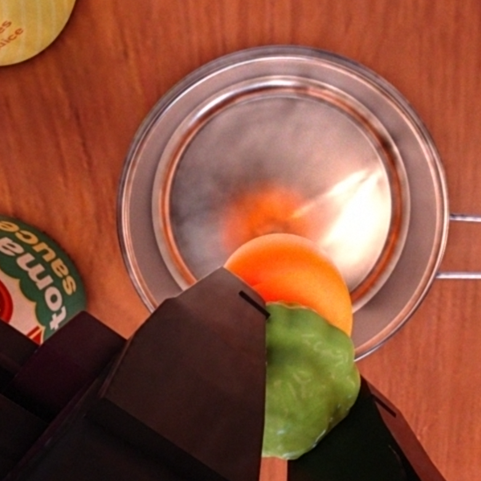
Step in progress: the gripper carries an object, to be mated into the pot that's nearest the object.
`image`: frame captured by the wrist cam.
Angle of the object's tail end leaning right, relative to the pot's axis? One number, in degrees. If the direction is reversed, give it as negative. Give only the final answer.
-1
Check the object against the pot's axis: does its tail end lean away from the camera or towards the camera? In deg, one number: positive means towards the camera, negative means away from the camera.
1
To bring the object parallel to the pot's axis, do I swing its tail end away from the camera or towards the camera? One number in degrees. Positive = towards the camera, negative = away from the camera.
-1
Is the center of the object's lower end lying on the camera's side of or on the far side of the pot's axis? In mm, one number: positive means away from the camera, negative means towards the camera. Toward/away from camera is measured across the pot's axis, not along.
17.2
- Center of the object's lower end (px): [280, 294]
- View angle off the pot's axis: 15°
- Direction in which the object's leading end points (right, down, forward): [0.00, -0.31, 0.95]
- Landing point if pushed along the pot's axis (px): [280, 290]
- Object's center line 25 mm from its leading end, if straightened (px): [283, 337]
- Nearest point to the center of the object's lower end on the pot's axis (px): [284, 238]
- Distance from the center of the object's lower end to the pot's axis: 17.4 mm
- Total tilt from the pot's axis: 1°
